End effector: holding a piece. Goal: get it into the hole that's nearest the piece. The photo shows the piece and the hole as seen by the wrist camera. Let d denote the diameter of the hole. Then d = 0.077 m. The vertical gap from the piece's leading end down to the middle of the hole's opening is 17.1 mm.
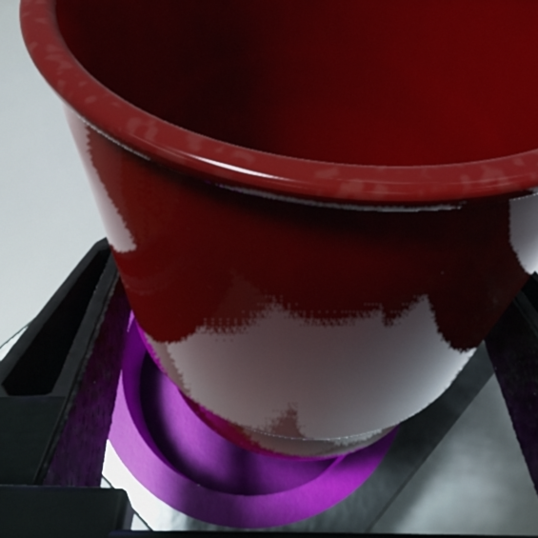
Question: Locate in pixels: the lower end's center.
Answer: (296,336)
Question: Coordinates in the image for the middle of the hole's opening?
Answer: (251,358)
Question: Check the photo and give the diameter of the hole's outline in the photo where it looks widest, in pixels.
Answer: 259 px
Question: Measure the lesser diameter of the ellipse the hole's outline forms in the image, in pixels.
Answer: 250 px
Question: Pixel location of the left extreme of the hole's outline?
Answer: (124,344)
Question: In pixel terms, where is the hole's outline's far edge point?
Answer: (265,244)
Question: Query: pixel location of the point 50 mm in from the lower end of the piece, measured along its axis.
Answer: (316,195)
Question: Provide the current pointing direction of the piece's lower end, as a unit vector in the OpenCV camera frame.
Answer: [-0.02, 0.58, 0.81]
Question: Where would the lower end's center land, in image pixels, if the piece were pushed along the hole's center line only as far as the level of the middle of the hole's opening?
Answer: (291,354)
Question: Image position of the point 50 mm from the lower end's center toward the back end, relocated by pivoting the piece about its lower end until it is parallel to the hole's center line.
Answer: (316,247)
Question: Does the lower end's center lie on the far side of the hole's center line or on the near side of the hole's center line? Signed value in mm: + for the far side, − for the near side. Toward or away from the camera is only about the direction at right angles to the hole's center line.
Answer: 2.6
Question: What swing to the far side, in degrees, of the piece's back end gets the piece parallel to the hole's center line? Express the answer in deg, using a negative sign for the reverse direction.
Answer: -14
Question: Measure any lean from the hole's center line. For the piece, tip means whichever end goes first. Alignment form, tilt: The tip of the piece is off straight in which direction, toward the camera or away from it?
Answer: The tip is off straight by 14° toward the camera.
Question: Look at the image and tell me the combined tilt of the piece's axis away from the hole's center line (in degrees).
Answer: 14°
